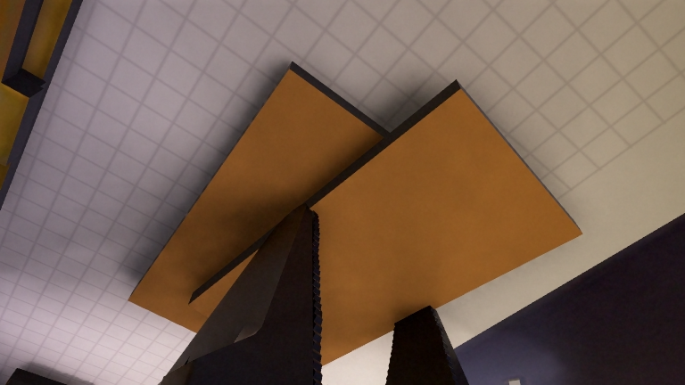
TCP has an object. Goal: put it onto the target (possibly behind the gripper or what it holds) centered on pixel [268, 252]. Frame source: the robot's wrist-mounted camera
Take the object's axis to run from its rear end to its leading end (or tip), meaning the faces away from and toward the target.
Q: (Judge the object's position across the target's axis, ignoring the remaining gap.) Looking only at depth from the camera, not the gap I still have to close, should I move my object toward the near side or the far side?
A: Toward the far side.
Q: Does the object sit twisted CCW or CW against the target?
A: It sits twisted 8° CW.
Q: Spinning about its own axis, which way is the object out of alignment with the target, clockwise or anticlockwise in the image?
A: It's out clockwise.
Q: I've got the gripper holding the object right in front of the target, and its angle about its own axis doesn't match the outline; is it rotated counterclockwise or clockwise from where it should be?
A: It's rotated 8° clockwise from where it should be.
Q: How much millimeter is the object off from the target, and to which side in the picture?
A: 16 mm to the right
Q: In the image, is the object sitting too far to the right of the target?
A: Yes
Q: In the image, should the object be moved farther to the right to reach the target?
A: No
